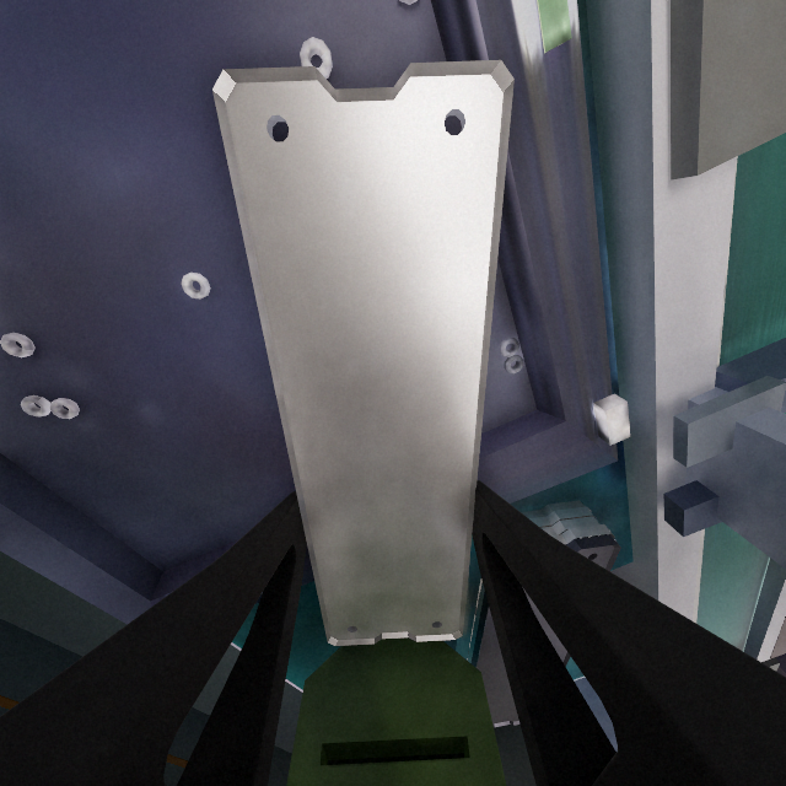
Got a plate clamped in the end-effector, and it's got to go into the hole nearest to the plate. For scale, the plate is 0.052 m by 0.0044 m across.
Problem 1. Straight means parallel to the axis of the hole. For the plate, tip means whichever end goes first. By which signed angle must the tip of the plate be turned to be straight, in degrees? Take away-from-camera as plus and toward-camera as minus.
+3°
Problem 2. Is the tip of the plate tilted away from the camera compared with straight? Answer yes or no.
no
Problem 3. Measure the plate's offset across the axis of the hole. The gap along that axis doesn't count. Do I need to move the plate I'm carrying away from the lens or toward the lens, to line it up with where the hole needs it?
I need to move it toward the lens.
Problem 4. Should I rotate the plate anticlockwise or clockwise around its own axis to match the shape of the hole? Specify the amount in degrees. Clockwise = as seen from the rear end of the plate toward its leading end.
0°
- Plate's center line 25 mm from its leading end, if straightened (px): (393, 599)
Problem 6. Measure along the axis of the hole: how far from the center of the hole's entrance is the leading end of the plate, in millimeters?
Unclear when looking along the axis: about 13 to 31 mm. A side view would settle it.
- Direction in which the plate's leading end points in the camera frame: [0.04, 0.91, 0.41]
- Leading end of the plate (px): (395, 636)
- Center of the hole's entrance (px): (394, 750)
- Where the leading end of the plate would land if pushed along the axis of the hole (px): (396, 666)
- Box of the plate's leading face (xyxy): [331, 627, 460, 646]
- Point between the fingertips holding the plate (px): (387, 501)
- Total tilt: 3°
